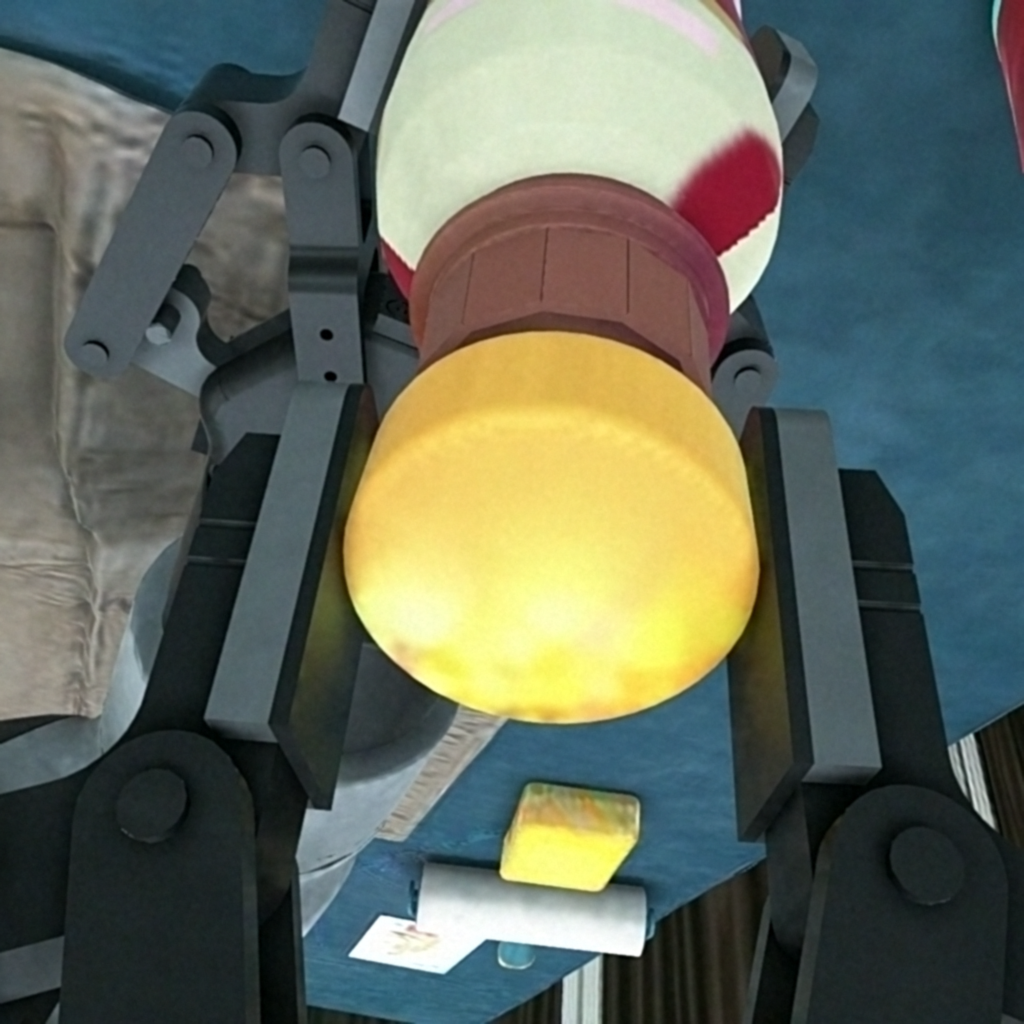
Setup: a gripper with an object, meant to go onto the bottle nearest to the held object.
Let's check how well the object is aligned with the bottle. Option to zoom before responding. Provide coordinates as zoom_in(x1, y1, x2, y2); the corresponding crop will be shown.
zoom_in(320, 90, 940, 710)
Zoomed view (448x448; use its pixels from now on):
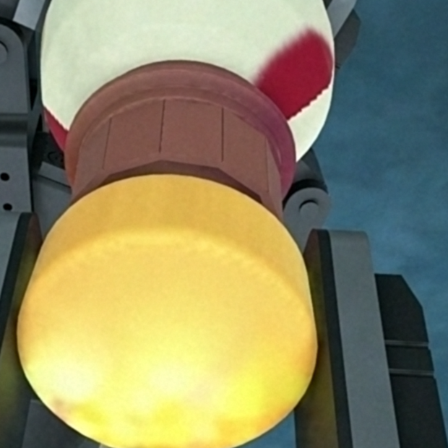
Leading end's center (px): (172, 285)
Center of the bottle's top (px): (173, 239)
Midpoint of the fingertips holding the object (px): (169, 289)
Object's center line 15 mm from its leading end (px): (168, 356)
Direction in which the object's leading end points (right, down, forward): [0.08, -0.62, 0.78]

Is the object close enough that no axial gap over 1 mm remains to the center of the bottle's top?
No
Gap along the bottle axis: 0.97 cm
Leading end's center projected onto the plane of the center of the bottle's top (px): (176, 237)

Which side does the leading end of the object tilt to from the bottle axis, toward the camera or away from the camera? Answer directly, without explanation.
Away

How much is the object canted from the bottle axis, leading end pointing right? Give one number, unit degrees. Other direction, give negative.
0
